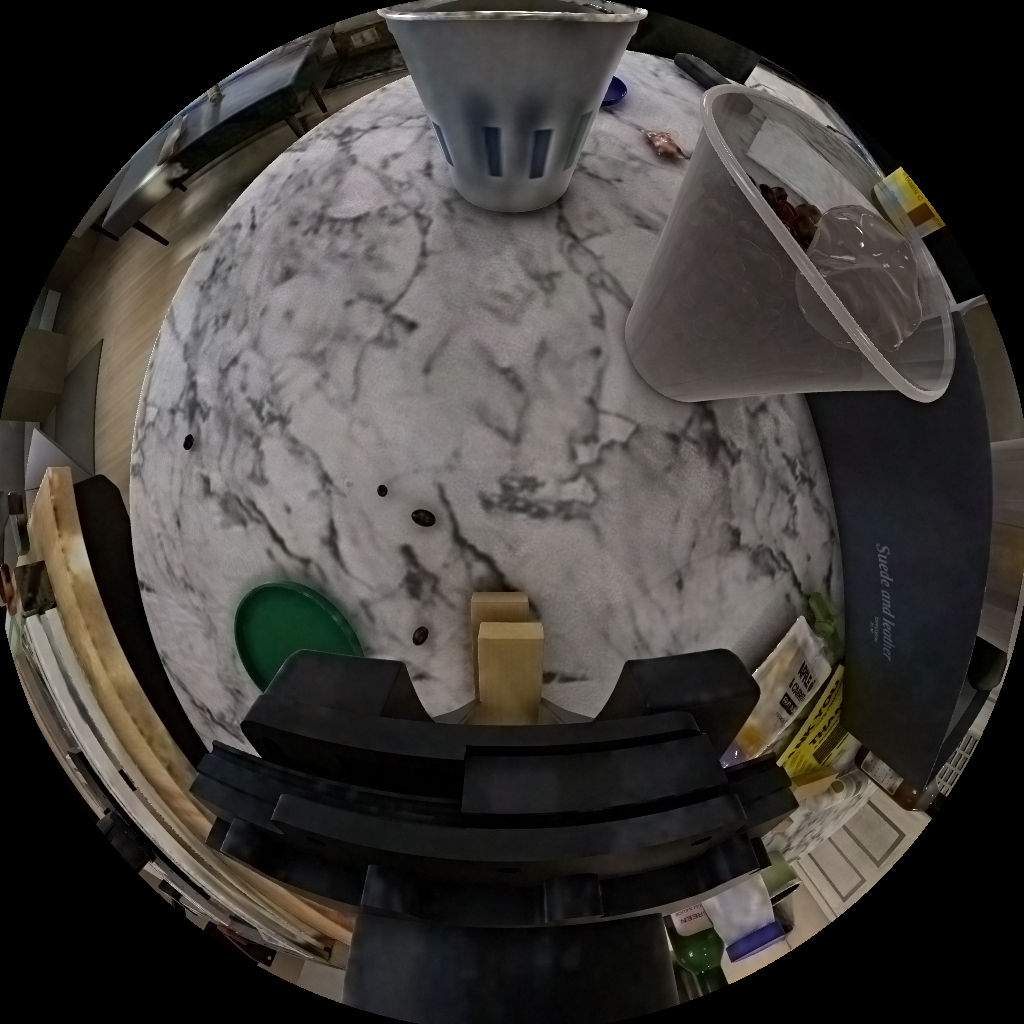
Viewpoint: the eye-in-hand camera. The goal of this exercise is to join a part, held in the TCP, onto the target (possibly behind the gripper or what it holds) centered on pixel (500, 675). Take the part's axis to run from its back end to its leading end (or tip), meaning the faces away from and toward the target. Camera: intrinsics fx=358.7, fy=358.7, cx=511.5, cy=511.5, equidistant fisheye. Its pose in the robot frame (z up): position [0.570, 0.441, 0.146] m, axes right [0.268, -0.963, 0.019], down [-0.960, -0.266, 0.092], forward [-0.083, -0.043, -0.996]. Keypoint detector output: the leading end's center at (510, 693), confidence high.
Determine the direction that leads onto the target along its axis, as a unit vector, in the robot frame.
[0.00, 0.00, -1.00]
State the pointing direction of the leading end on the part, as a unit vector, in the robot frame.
[0.05, 0.00, -1.00]
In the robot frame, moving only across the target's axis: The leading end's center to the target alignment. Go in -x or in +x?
+x
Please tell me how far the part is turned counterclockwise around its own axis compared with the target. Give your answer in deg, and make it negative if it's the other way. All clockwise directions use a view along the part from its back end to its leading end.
-1
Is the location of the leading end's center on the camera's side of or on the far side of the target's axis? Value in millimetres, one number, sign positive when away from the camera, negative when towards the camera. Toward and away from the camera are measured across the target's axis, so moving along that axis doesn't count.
5.5
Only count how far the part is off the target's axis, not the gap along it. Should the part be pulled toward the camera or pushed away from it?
pulled
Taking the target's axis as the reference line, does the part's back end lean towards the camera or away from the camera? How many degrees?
3° away
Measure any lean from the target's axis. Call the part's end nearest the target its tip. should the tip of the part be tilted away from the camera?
yes
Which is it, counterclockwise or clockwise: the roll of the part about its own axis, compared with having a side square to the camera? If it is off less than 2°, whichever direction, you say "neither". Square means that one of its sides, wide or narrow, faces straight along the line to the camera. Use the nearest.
neither
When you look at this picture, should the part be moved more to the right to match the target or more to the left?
left
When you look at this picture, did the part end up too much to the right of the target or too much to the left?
right
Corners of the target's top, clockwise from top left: (469, 601), (529, 601), (527, 734), (476, 735)
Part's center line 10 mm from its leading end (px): (510, 707)
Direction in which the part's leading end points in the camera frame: [0.00, -0.14, 0.99]
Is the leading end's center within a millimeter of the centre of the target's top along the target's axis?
No
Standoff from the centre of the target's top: 7.0 mm
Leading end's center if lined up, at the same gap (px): (500, 683)
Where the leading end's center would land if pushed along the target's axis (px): (510, 685)
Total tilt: 3°
